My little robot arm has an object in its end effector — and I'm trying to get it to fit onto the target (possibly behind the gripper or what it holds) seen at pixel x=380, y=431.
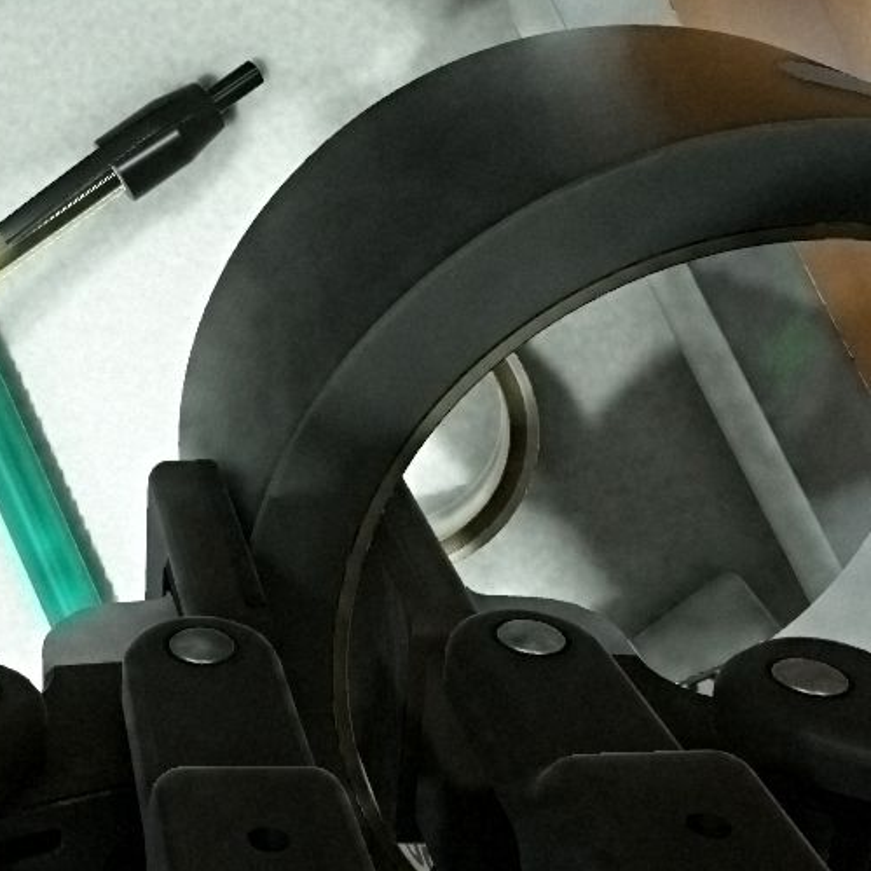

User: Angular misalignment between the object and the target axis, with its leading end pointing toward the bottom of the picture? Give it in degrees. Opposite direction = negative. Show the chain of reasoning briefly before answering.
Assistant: Leading end at [585, 428]
30 mm back along its center line: [686, 546]
If it were straight, that would be at [618, 476]
The difference has a component of 69.9 px toward the bottom of the picture
At about 9.65 px/mm, that's 69.9 / 9.65 = 7.2 mm
Its rear end leans asin(7.2 / 30) = 14° that way, so its leading end points toward the top of the picture
=> -14
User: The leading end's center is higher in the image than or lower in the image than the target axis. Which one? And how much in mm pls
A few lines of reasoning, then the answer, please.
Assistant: Leading end at [585, 428], target at [380, 431]
Gap along the axis ≈ 63.0 mm
Pushed straight on, it lands at [540, 361]
Its miss has a component of 76.2 px toward the top of the picture
Scale that way ≈ 6.24 px/mm
Offset = 76.2 / 6.24 = 12.2 mm
=> 12.2 mm higher
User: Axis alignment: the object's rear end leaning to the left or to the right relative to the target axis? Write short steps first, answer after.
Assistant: Leading end at [585, 428]
30 mm back along its center line: [686, 546]
If it were straight, that would be at [618, 476]
The difference has a component of 74.0 px to the right
At about 10.52 px/mm, that's 74.0 / 10.52 = 7.0 mm
Its rear end leans asin(7.0 / 30) = 13° that way, so its leading end points to the left
=> Right
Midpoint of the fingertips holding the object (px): [262, 543]
